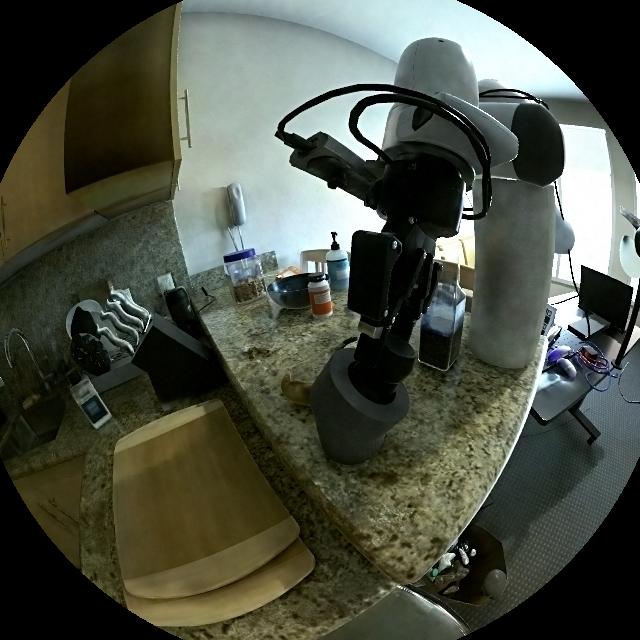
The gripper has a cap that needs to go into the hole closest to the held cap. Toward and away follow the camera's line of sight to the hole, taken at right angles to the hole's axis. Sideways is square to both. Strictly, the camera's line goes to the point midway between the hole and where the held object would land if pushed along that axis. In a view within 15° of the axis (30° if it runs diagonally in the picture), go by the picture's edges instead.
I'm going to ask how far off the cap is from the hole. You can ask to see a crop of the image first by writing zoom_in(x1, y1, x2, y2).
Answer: zoom_in(310, 330, 410, 430)
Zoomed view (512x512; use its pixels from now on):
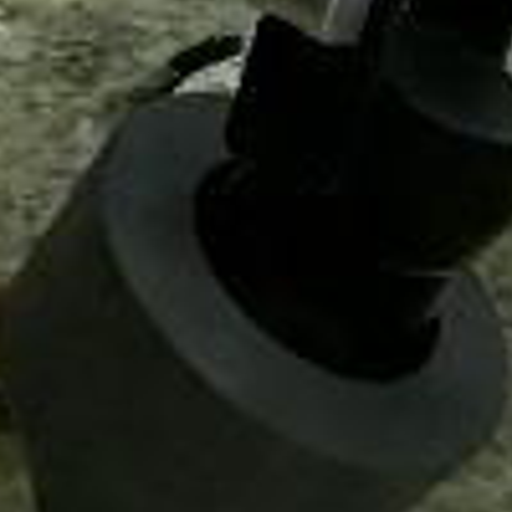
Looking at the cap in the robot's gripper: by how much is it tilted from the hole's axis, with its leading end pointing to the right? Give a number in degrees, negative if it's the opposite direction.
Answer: 6
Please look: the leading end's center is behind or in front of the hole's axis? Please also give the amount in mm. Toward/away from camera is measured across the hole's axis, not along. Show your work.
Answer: Leading end at (334, 243), hole at (320, 262)
Gap along the axis ≈ 3.6 mm
Pushed straight in, it lands at (323, 255)
Its miss has a component of 7.1 px away from the viewer
Scale that way ≈ 2.82 px/mm
Offset = 7.1 / 2.82 = 2.5 mm
Final answer: 2.5 mm behind
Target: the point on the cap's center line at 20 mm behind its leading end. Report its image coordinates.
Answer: (384, 165)
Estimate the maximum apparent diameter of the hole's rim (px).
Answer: 292
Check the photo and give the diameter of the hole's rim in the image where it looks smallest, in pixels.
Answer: 162
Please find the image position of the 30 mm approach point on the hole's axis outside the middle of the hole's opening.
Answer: (411, 155)
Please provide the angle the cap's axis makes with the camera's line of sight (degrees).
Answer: 60
